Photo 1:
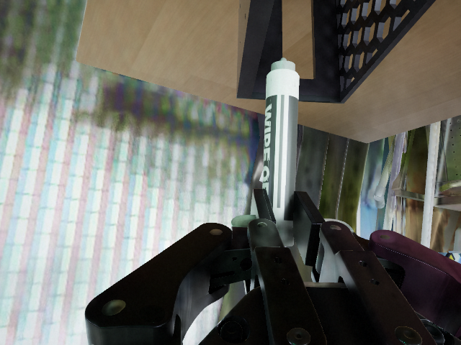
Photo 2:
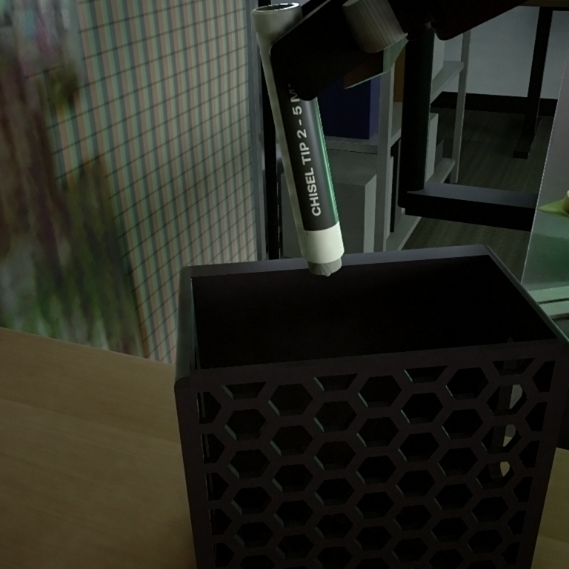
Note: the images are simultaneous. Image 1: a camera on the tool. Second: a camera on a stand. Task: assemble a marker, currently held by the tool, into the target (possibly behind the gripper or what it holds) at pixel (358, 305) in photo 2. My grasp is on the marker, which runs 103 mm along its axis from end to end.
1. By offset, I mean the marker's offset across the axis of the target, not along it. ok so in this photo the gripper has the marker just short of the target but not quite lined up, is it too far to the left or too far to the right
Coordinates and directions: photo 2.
too far to the left

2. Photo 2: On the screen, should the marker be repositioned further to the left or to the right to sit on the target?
It should be repositioned further to the right.

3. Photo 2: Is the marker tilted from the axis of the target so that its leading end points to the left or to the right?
Right

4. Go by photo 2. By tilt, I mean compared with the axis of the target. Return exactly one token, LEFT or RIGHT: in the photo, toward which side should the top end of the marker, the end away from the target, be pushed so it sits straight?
RIGHT

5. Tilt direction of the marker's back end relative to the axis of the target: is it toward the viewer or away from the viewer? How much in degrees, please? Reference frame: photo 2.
Toward, 1°

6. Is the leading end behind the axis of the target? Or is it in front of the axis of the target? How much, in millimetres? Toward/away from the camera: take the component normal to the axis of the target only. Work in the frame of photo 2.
Behind, 18 mm

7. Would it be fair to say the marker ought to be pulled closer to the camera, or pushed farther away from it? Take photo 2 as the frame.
pulled

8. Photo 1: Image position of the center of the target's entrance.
(325, 46)

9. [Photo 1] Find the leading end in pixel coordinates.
(283, 57)

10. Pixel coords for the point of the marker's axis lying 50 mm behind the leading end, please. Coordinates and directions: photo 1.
(280, 147)

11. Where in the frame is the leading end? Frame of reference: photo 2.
(327, 275)

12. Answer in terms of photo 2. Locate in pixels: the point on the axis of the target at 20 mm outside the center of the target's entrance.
(359, 257)

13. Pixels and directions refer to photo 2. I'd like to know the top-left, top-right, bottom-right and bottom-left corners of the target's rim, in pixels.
(190, 277), (488, 254), (558, 338), (189, 370)

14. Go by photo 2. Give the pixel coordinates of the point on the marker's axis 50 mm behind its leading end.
(305, 156)

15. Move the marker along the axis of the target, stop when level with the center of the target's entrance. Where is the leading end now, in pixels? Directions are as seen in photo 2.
(327, 281)

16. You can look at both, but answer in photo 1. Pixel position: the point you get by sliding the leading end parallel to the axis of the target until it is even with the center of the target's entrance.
(283, 54)

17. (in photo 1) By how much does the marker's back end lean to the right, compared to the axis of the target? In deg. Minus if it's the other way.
-3

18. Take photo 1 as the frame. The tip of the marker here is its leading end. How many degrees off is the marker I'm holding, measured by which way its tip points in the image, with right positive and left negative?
3°
